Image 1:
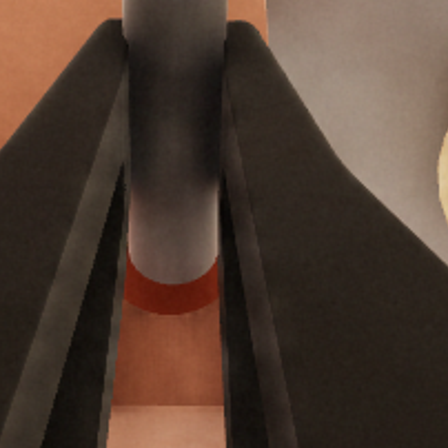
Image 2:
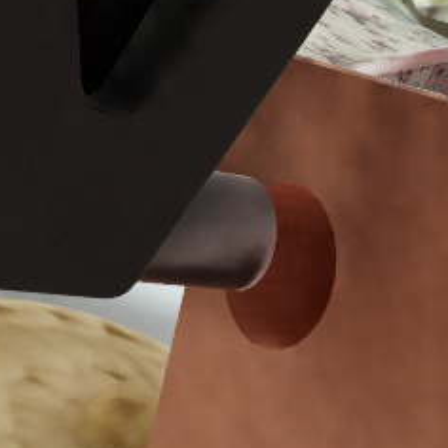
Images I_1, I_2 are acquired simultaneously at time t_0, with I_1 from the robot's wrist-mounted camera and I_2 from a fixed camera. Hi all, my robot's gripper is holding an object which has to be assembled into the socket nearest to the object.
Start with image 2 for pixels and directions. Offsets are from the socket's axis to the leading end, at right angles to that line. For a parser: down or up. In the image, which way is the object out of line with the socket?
up
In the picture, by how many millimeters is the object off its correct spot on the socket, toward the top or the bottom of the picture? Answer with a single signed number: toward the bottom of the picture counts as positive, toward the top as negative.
-2.4 mm
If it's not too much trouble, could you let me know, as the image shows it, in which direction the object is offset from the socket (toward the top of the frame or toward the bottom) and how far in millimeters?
Toward the top of the frame, 2.4 mm
